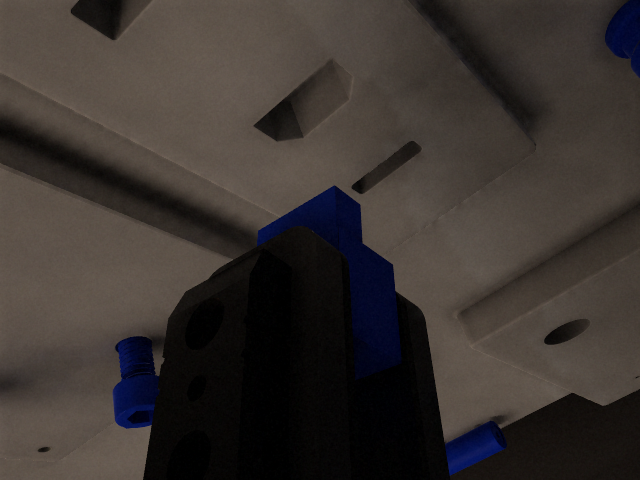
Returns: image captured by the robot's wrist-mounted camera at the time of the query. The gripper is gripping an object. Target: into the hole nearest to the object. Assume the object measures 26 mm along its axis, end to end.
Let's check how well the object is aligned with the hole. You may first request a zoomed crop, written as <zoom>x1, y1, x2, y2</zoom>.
<zoom>90, 20, 400, 330</zoom>
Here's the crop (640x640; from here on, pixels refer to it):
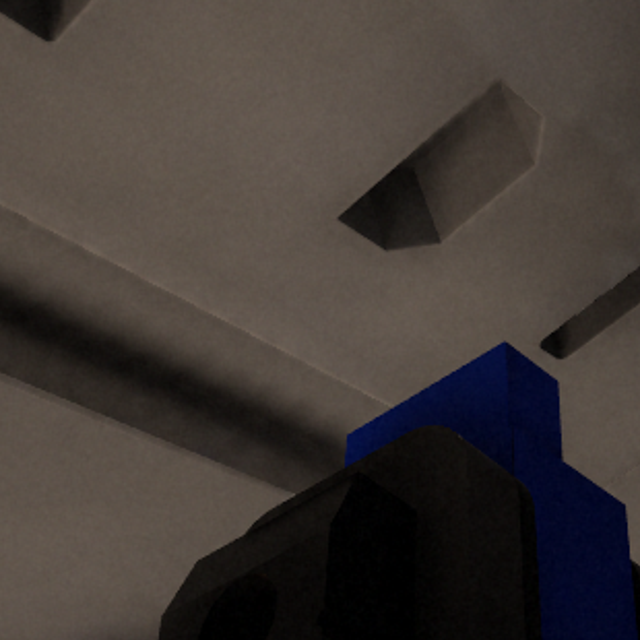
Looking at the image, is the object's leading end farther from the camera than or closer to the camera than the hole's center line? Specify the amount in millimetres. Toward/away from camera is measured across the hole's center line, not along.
Farther, 1 mm
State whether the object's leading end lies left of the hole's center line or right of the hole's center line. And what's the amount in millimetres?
Left, 6 mm
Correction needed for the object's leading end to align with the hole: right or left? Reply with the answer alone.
Right
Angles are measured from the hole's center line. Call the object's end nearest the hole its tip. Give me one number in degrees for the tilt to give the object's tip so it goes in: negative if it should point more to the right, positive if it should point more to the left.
+14.8°
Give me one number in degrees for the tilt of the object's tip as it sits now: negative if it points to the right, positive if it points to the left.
-14.8°
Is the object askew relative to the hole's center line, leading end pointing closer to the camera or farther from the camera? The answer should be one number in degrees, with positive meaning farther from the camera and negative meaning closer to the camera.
4.3
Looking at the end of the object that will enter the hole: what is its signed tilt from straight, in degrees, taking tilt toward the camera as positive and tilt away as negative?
-4.3°
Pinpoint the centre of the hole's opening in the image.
(452, 180)
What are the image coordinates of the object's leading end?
(459, 415)
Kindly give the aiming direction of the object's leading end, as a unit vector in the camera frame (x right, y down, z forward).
[0.00, -0.80, 0.60]
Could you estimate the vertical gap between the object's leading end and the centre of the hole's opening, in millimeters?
24 mm
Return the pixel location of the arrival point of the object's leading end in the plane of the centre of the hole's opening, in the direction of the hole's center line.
(387, 209)
